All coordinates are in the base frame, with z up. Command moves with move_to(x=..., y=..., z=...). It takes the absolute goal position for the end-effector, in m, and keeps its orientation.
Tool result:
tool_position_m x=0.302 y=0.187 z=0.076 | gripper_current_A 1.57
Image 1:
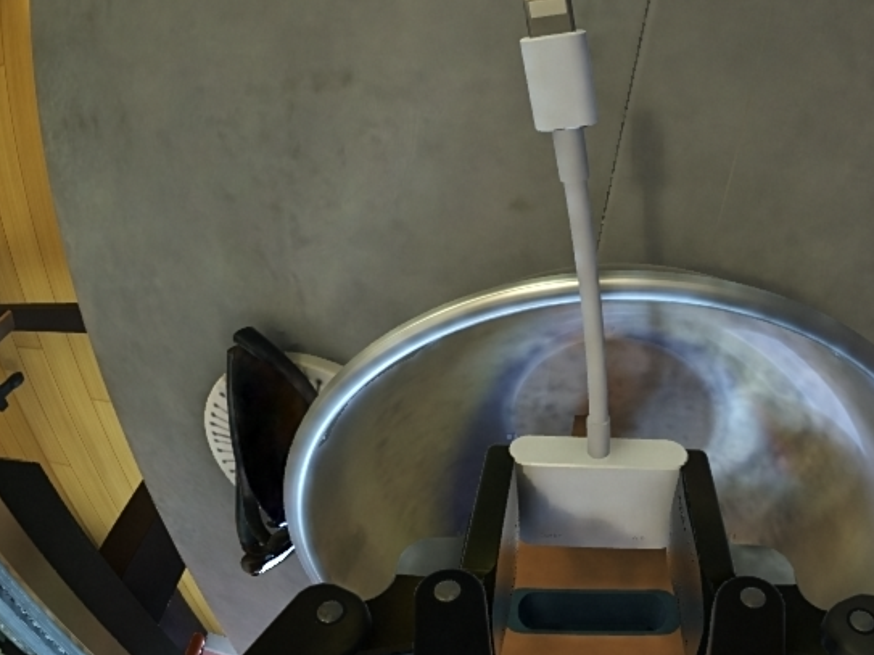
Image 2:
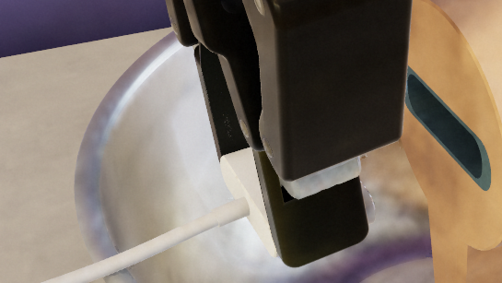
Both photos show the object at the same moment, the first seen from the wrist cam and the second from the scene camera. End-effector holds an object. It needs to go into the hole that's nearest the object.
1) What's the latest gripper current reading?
1.57 A
